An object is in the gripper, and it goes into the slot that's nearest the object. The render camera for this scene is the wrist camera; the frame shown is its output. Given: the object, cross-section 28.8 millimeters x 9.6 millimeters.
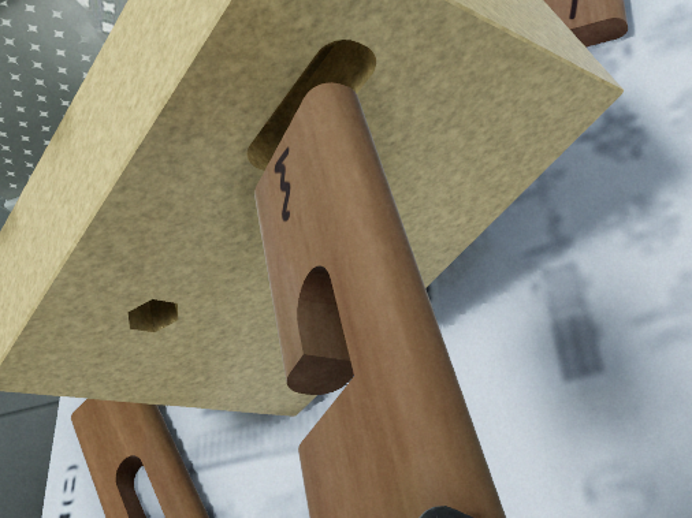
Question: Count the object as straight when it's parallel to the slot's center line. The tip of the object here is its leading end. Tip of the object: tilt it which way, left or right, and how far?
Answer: 6° to the left

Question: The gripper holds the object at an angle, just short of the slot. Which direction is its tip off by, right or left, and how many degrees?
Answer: Right, 6 degrees

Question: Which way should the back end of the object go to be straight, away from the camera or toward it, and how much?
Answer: Away from the camera, 5 degrees.

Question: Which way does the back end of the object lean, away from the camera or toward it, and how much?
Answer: Toward the camera, 5 degrees.

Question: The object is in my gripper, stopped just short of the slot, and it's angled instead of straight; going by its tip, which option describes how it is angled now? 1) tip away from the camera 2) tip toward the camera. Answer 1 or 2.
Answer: 1

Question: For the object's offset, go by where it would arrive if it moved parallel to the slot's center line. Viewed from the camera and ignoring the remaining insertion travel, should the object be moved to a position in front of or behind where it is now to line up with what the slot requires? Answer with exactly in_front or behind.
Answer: behind

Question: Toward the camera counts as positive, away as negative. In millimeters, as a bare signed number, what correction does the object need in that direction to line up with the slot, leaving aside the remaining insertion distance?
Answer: -2.9

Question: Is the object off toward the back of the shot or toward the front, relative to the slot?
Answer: Toward the front

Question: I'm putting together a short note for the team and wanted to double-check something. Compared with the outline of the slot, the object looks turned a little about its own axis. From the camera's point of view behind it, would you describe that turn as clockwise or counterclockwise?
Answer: Counterclockwise

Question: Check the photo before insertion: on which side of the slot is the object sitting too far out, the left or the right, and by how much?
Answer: The left, 3.7 mm
